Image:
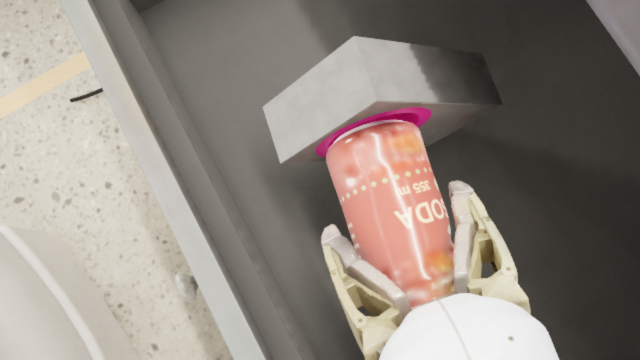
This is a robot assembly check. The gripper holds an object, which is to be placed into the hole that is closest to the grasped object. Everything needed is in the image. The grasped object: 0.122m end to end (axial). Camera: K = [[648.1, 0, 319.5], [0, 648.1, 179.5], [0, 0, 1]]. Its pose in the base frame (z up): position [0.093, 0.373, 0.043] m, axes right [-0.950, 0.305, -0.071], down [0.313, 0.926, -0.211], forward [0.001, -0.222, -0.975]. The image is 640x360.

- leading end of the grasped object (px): (368, 133)
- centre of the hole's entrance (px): (373, 133)
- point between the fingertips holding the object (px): (394, 215)
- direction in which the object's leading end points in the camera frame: [-0.30, -0.93, 0.22]
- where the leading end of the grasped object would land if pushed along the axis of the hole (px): (368, 133)

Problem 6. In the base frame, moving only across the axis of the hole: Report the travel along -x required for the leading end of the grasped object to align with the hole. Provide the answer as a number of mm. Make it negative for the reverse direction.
3.8

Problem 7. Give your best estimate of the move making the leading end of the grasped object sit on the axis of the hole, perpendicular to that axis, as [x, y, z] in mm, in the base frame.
[-3.8, 0.0, -5.6]

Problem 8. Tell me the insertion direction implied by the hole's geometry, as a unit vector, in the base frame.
[0.00, -1.00, 0.00]

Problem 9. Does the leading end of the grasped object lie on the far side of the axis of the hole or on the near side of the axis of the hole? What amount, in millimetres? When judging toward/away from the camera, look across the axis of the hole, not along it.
Unclear from this view: somewhere between 10.0 mm to the near side and 1.0 mm to the far side. A closer look or another angle would help.

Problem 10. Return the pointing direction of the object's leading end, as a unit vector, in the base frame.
[-0.01, -1.00, 0.00]
